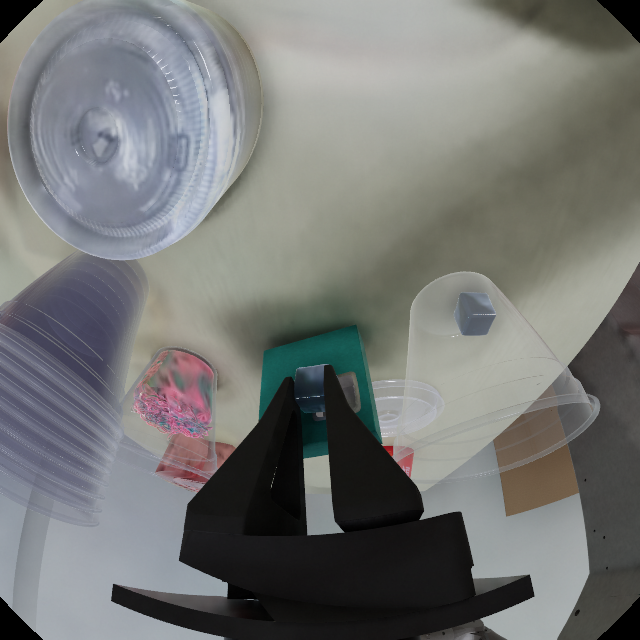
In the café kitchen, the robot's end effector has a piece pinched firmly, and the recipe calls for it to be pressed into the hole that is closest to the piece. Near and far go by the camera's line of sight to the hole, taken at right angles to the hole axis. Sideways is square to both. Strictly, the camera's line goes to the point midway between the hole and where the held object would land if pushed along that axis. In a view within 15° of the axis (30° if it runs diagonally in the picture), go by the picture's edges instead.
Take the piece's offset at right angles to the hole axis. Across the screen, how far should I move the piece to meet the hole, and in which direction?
5.5 mm to the right
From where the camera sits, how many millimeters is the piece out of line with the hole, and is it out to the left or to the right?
5.5 mm, to the left
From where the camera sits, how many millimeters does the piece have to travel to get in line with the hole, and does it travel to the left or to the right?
5.5 mm, to the right
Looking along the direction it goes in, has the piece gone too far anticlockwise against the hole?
No
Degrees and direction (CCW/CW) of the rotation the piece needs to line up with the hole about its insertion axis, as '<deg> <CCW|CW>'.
8 CCW
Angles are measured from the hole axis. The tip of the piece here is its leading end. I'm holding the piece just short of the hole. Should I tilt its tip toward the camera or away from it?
Toward the camera.
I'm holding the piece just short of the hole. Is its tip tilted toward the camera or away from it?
Away from the camera.
